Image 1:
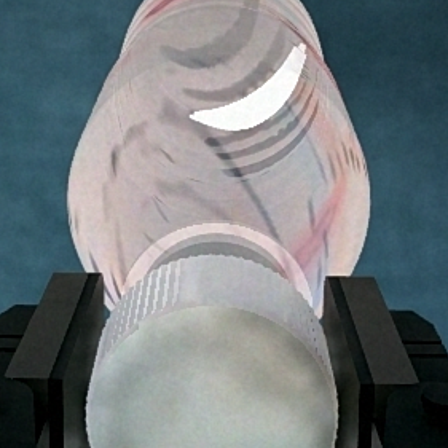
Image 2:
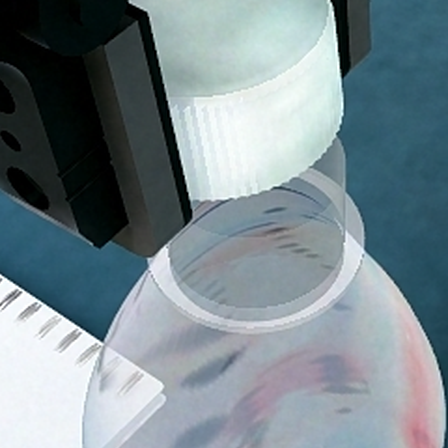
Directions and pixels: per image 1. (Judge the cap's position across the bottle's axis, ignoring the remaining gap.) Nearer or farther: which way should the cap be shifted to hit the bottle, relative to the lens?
Farther
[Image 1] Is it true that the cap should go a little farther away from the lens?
Yes
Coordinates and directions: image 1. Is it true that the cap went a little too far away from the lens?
No
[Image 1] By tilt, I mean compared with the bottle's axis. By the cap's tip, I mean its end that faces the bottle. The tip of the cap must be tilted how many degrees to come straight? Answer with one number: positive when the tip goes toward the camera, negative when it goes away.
+5°
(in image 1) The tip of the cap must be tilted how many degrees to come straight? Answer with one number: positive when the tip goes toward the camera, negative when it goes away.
+5°
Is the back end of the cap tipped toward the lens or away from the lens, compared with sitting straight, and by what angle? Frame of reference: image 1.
Toward the lens, 5°
